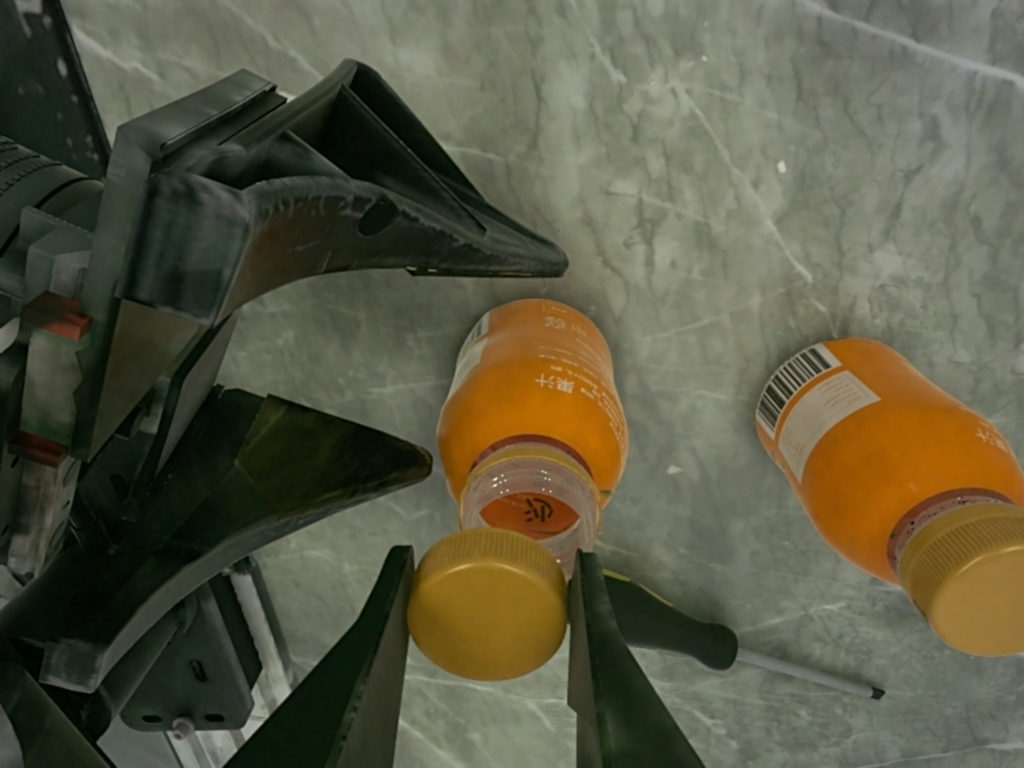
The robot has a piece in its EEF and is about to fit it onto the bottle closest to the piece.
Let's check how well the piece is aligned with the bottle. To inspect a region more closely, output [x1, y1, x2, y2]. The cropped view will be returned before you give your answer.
[290, 408, 650, 768]
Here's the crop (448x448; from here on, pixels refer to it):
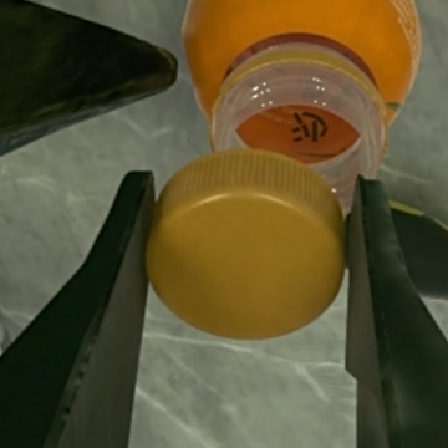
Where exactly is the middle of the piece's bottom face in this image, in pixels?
(248, 225)
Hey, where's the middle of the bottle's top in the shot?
(296, 166)
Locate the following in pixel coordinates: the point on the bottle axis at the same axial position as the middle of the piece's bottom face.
(295, 186)
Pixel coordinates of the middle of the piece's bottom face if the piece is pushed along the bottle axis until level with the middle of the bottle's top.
(250, 205)
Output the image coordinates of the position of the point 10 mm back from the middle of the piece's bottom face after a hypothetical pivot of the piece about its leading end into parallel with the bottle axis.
(244, 261)
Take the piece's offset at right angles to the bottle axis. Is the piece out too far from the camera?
Yes
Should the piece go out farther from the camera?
No
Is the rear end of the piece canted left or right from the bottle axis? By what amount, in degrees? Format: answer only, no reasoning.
right, 1°
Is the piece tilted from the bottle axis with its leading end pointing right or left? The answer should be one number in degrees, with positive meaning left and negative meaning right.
1
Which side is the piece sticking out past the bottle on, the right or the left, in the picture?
left
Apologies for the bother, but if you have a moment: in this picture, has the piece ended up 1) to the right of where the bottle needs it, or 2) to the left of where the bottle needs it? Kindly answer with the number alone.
2
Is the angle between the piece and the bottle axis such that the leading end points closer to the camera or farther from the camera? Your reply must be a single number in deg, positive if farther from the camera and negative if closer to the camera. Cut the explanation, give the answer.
1
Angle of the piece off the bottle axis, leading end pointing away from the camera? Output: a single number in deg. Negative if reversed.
1
